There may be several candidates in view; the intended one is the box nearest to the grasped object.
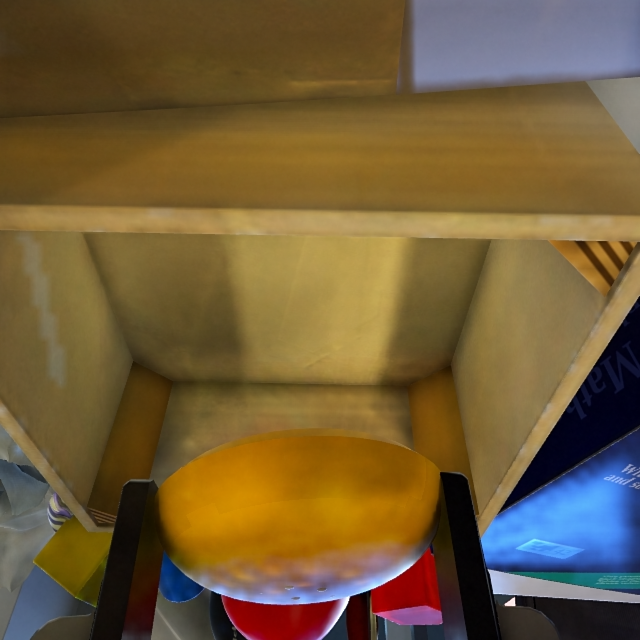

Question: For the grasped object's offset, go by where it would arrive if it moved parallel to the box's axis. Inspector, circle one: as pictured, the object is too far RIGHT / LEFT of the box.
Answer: Right

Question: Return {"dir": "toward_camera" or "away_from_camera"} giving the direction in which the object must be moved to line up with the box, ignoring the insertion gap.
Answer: {"dir": "toward_camera"}

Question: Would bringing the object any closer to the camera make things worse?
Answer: No

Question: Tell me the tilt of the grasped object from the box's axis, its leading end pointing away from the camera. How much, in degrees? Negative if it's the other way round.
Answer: -1.2

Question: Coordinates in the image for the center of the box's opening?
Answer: (274, 434)

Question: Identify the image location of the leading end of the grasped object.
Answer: (300, 490)

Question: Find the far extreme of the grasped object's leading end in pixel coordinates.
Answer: (295, 535)

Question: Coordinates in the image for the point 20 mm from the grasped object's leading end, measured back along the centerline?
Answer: (305, 574)

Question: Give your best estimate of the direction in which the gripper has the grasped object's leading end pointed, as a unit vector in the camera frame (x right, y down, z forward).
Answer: [-0.08, -0.76, 0.65]

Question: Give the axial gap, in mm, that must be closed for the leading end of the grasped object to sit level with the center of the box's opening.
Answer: 7.2 mm

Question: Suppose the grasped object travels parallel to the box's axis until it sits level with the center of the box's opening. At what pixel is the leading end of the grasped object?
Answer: (302, 464)

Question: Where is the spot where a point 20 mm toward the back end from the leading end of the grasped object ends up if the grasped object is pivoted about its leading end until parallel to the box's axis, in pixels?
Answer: (297, 573)
